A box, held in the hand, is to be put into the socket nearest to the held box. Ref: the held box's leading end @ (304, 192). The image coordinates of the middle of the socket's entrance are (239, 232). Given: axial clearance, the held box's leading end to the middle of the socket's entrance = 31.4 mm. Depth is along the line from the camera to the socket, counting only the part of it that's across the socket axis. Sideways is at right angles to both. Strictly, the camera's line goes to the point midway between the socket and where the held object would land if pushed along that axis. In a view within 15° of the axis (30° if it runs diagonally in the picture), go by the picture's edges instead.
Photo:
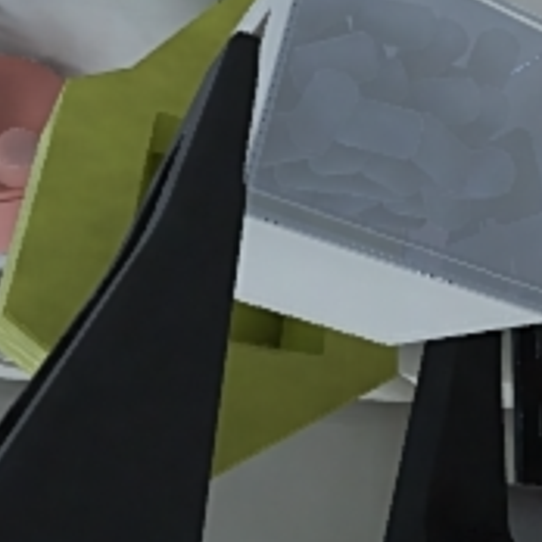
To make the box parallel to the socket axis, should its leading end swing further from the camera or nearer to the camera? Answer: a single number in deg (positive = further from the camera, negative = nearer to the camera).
-4
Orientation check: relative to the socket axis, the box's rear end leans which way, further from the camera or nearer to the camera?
Nearer
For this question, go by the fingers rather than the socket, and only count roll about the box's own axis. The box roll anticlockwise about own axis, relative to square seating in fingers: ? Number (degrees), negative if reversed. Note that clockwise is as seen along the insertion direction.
-4
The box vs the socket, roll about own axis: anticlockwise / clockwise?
Clockwise
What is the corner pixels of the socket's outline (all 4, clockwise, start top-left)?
(156, 110), (338, 162), (323, 356), (112, 322)
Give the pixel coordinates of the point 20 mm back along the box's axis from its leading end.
(354, 160)
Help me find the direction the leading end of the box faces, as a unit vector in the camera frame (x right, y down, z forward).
[-0.41, 0.34, 0.85]
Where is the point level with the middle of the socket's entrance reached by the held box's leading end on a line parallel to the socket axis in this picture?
(238, 233)
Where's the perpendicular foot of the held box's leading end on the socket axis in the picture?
(305, 192)
